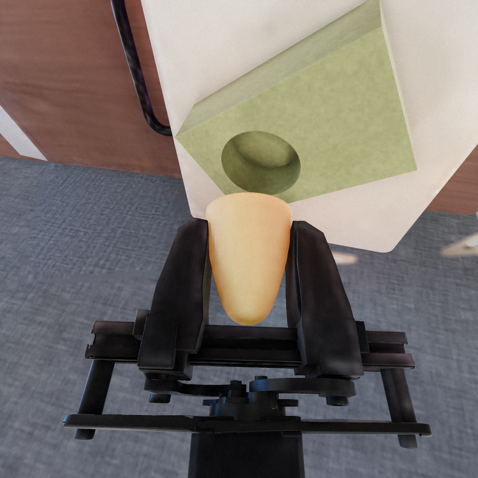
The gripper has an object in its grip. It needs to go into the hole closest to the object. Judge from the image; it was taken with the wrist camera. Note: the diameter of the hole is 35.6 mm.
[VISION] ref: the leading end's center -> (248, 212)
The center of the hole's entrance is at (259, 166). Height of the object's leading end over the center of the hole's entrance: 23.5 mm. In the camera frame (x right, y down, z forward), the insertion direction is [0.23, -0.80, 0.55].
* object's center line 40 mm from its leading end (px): (247, 312)
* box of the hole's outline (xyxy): [221, 131, 300, 195]
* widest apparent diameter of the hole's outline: 81 px
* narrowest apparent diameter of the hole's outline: 62 px
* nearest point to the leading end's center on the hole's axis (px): (248, 205)
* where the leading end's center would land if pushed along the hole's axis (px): (259, 173)
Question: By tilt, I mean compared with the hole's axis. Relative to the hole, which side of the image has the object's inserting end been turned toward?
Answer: Left
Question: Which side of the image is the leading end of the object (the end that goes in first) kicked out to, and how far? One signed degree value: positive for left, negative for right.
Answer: 14°
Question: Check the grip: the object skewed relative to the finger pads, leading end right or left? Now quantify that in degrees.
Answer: 0°
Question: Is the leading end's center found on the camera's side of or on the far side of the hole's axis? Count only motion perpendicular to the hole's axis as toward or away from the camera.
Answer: far side
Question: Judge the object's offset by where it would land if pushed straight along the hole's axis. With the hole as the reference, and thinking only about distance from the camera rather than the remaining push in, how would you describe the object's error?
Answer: Further from the camera than the target
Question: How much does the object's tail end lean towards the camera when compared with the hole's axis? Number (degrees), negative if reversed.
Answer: -12
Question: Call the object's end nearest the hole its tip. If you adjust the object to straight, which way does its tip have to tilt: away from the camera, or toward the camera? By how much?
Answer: Away from the camera, 12 degrees
